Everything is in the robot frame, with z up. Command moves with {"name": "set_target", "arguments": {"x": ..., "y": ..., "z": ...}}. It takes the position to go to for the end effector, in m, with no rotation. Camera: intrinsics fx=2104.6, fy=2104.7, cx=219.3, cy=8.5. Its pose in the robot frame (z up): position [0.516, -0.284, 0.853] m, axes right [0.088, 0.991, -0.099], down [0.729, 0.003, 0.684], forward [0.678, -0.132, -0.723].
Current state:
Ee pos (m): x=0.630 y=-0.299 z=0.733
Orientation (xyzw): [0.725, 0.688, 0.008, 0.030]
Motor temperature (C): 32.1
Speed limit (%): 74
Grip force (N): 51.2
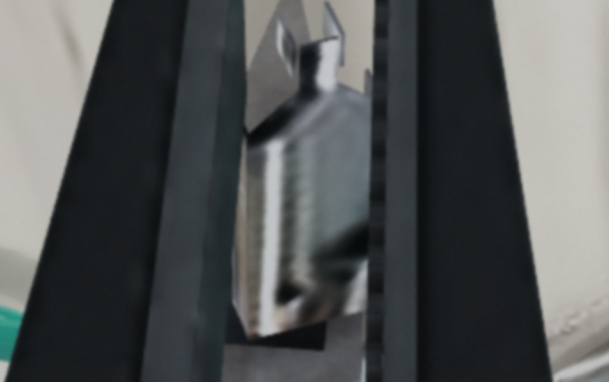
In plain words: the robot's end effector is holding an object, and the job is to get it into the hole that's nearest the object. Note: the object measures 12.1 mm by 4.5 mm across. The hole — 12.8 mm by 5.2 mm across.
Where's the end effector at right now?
x=0.630 y=-0.299 z=0.733
